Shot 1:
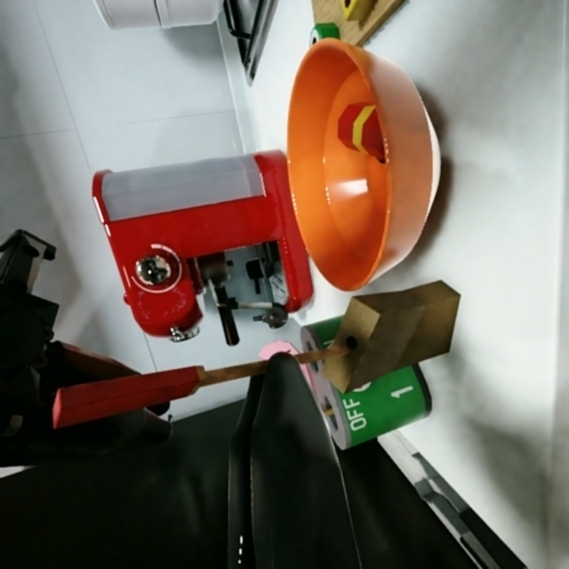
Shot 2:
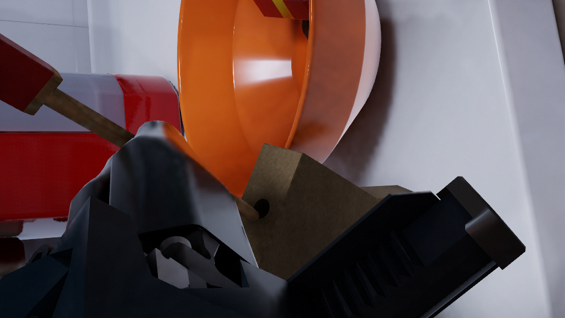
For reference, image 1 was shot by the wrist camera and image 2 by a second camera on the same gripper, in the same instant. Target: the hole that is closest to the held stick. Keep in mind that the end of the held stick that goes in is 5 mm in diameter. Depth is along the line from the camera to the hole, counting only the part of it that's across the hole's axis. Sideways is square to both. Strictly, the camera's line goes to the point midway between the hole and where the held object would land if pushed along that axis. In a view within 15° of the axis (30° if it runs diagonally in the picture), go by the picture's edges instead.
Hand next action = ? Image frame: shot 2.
Tilt the held stick's tail end 5 degrees toward the bottom of the picture, pivoting on its leading end. Shift the held stick 0.0034 m toward the top of the picture and 0.0010 m further from the camera. Then guide it straight in.
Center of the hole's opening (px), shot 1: [351, 342]
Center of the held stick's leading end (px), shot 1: [348, 349]
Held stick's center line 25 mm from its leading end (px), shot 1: [319, 355]
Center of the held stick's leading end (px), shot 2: [257, 217]
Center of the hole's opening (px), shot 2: [261, 208]
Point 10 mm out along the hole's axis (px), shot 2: [243, 200]
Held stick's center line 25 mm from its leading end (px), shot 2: [211, 190]
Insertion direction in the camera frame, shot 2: [0.57, 0.33, 0.75]
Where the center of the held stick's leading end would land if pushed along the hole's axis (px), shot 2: [259, 218]
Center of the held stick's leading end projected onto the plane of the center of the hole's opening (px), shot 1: [350, 348]
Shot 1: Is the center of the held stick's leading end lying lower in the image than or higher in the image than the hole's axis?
Lower
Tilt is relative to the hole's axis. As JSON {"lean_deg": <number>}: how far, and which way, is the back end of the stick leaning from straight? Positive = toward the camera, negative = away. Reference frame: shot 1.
{"lean_deg": 3}
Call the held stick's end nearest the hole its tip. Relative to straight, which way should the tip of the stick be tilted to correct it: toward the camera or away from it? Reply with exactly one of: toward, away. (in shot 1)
toward
